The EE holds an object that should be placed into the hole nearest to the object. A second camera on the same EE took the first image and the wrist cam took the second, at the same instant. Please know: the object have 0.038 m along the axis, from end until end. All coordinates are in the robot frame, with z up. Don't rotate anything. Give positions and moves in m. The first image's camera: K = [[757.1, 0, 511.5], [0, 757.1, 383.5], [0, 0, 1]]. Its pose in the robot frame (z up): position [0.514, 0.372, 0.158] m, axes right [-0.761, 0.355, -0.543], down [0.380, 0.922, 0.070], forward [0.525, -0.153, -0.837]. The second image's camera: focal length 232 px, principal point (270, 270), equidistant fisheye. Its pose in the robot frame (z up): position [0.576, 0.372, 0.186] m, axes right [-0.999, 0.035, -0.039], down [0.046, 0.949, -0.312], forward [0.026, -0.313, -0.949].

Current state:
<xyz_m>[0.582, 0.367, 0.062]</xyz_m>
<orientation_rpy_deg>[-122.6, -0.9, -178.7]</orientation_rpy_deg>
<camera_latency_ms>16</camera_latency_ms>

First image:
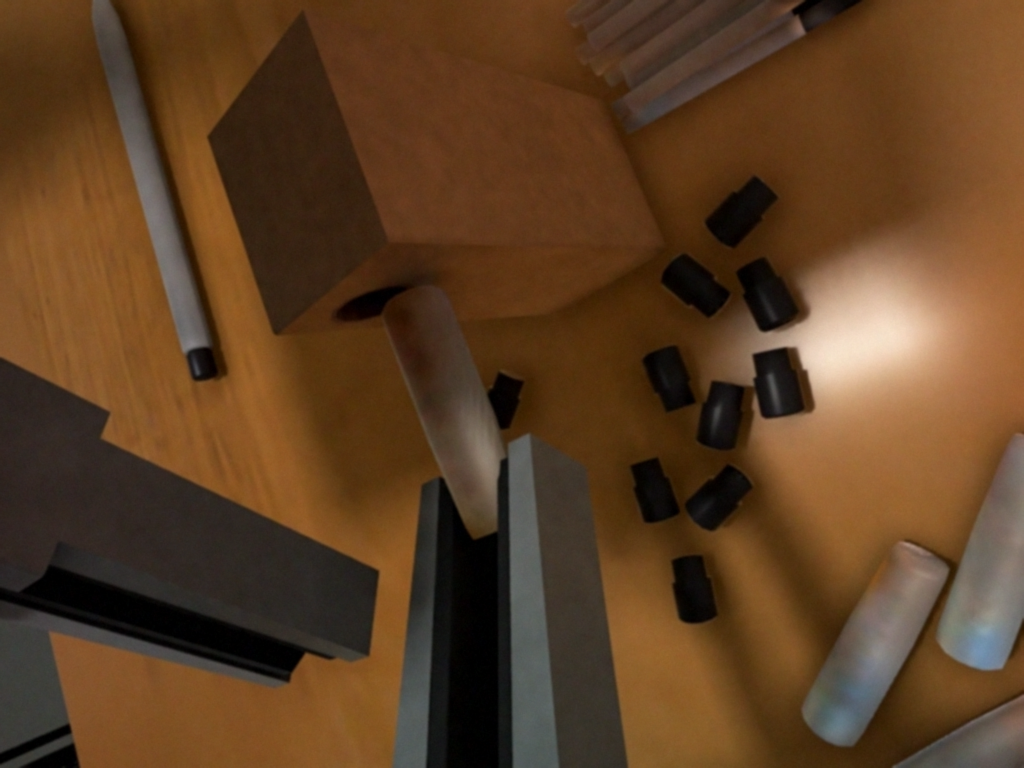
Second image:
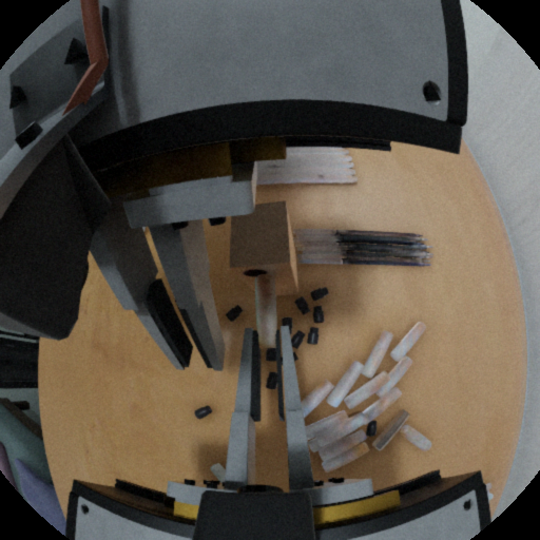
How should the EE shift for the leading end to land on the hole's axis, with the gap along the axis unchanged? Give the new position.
[0.587, 0.367, 0.065]
